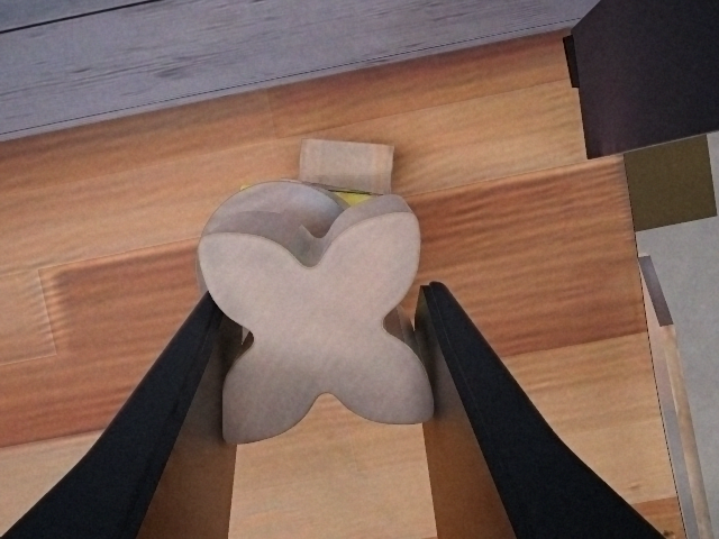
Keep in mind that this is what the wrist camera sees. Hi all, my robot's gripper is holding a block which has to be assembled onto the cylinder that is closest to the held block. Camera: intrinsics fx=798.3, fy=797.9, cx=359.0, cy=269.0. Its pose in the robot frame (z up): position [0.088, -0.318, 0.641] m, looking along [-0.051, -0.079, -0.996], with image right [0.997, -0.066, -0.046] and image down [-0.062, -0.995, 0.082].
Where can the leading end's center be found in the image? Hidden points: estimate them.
(325, 288)
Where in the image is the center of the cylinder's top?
(279, 266)
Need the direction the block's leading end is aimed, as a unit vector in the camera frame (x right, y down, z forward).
[-0.01, -0.17, 0.99]
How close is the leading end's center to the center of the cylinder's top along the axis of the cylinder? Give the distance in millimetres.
Hard to tell from nearly end-on: about 11 to 26 mm. A side view would settle it.
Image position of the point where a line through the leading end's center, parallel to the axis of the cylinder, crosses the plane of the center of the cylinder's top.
(336, 276)
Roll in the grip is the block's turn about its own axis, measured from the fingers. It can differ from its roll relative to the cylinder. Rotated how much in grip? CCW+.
+5°
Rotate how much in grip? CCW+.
-5°
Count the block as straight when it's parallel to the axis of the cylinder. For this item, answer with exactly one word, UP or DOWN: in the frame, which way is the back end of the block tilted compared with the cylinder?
DOWN
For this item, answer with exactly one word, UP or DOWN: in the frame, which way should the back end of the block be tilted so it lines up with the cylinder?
UP
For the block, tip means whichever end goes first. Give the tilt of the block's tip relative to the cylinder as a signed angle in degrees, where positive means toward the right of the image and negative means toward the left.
-3°
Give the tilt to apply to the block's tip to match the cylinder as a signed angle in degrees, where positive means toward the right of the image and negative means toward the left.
+3°
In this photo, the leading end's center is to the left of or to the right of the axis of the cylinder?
right
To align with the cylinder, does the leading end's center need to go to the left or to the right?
left
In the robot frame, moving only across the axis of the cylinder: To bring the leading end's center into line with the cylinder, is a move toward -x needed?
yes
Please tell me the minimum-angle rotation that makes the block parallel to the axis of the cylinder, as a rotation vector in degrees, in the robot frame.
[-5, -3, 0]
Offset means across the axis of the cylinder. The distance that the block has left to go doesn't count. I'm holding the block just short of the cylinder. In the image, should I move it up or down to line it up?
up
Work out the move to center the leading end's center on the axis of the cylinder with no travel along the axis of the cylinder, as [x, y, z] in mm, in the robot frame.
[-9.1, 2.1, 0.0]
